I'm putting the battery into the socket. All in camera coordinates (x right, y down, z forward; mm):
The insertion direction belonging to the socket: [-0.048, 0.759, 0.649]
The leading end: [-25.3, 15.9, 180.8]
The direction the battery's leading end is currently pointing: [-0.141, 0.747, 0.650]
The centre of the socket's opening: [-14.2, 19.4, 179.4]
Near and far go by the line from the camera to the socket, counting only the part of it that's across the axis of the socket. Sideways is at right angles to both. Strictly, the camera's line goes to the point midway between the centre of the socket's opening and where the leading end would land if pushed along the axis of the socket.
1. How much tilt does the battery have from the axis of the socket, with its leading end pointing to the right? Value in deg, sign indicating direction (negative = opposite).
-5

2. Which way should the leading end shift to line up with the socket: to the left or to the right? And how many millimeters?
10.8 mm right

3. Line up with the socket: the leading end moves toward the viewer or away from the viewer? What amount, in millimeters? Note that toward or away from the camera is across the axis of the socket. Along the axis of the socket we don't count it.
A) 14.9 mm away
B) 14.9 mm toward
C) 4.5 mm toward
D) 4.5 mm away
C

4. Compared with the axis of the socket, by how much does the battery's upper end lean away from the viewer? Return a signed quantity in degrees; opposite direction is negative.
-1
